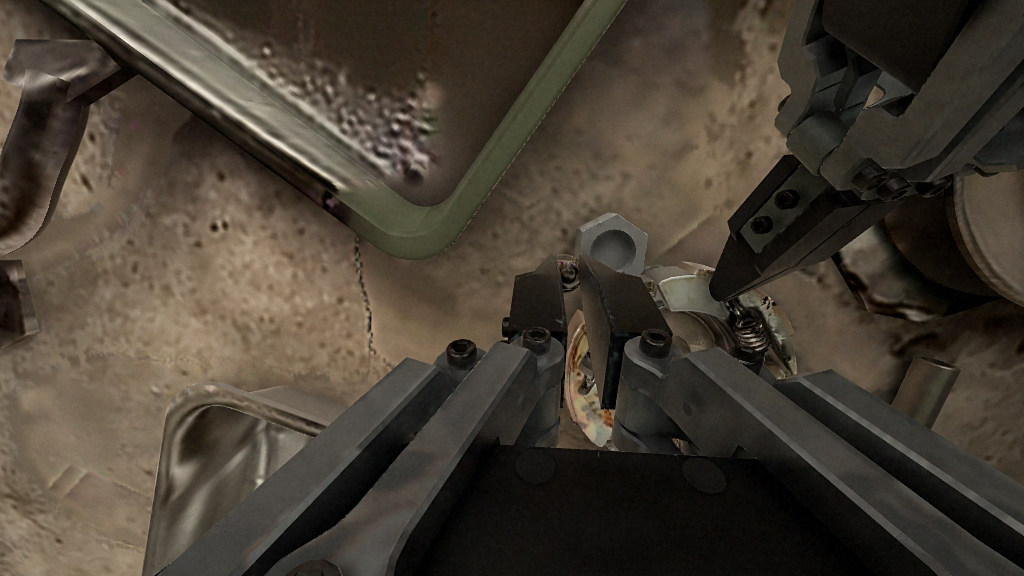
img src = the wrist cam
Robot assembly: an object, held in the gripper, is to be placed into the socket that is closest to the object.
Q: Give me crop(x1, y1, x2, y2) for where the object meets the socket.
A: crop(430, 140, 710, 420)
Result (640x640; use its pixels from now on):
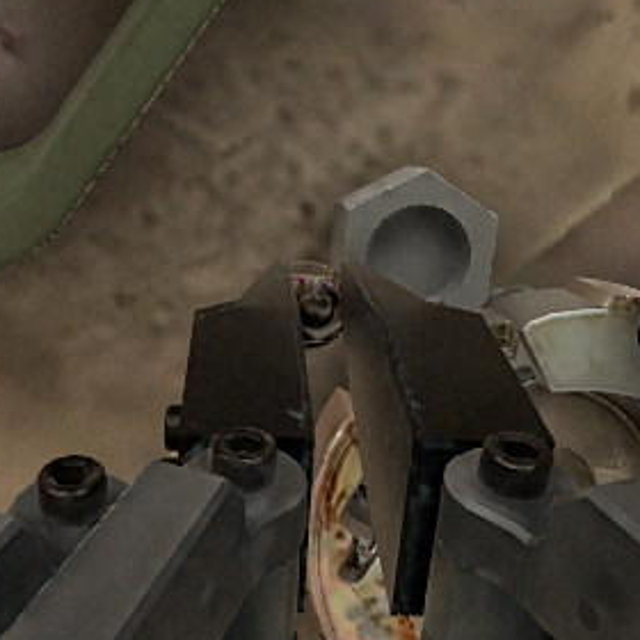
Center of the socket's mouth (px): (418, 256)
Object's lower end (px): (305, 305)
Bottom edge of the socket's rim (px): (415, 307)
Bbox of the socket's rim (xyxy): [366, 204, 470, 307]
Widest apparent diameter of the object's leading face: 90 px
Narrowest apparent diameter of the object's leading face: 87 px
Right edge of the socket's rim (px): (470, 257)
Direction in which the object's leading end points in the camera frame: [-0.02, -0.12, 0.99]
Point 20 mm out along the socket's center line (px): (443, 273)
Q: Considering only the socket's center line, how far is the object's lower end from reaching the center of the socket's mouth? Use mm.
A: Hard to tell when looking along the axis: about 14 to 31 mm. A look from the side would settle it.
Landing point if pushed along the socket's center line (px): (297, 285)
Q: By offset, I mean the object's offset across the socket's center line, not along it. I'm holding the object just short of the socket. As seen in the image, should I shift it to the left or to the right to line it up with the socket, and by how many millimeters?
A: To the right, 21.7 mm
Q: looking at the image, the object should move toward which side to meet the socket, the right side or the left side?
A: the right side
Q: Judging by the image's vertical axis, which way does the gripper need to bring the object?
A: Up
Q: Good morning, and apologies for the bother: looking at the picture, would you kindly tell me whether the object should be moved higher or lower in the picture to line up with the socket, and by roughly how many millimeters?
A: Higher, by 5.6 mm
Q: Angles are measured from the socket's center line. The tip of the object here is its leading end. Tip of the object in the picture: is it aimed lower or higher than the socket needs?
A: lower
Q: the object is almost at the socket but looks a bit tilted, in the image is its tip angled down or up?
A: its tip is angled down.
